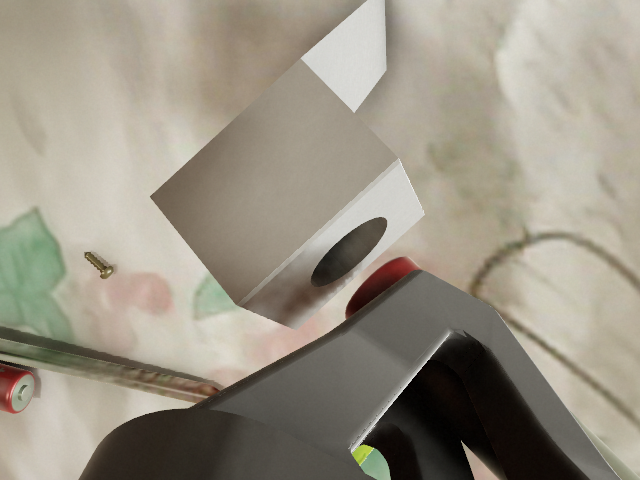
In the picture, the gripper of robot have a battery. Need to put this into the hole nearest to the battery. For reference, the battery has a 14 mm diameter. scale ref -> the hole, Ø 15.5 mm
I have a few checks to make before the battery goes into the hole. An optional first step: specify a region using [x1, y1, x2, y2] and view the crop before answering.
[260, 140, 440, 320]
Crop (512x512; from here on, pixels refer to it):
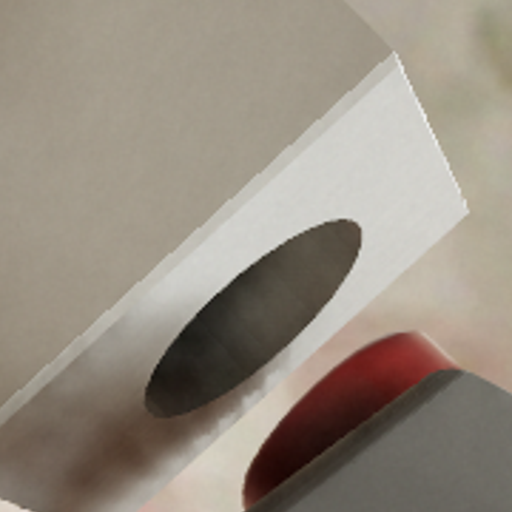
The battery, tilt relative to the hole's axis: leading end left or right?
Left
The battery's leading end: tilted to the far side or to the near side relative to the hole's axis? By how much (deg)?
1.3 deg to the far side
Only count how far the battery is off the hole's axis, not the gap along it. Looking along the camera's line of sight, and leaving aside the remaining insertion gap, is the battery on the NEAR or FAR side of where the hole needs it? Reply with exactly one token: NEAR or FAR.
FAR
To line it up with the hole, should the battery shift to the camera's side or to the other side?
the camera's side
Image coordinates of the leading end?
(313, 402)
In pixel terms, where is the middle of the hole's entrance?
(255, 320)
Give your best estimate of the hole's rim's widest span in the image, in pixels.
283
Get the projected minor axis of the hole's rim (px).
86
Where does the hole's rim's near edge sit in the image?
(224, 286)
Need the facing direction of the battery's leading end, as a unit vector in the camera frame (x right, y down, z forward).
[-0.66, -0.66, 0.36]
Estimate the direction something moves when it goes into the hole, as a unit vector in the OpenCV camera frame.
[-0.62, -0.71, 0.34]
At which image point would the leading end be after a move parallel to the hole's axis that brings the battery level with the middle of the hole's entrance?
(259, 340)
